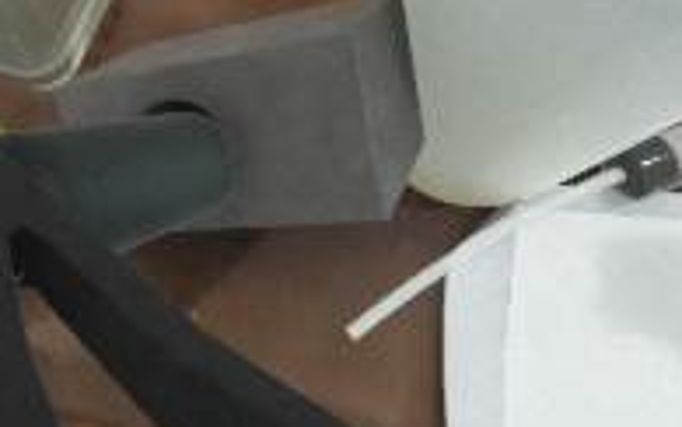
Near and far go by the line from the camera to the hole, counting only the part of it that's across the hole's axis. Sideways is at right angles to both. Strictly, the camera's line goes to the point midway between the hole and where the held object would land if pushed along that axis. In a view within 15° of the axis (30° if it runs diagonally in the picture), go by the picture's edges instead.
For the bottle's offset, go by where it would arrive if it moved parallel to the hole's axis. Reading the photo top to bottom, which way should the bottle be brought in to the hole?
Toward the top

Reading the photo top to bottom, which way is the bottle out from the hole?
Toward the bottom

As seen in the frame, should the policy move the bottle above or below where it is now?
Above

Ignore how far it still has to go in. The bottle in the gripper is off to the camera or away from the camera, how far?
To the camera, 2 mm.

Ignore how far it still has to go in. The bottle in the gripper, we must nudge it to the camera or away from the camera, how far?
Away from the camera, 2 mm.

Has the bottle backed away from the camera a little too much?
No

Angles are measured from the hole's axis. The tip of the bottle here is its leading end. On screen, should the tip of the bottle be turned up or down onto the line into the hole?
up

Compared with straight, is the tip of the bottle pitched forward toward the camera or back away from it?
The tip is pitched back away from the camera.
